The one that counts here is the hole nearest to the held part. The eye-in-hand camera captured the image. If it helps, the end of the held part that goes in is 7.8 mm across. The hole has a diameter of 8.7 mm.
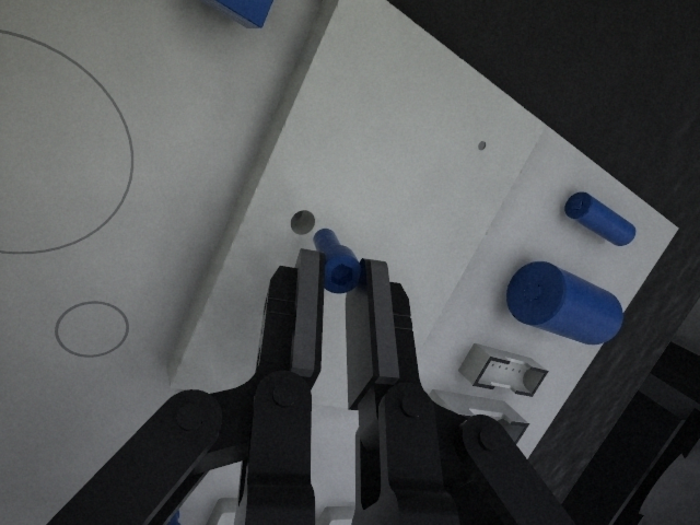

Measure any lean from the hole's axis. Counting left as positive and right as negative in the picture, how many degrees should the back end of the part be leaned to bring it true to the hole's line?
-12°

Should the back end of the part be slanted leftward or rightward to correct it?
It should be slanted rightward.

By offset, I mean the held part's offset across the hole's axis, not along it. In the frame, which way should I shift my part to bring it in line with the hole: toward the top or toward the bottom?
top

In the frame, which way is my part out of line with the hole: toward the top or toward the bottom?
bottom

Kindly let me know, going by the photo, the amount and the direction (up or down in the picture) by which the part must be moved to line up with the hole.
Up, 1.7 mm

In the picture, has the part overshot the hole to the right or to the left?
It has overshot to the right.
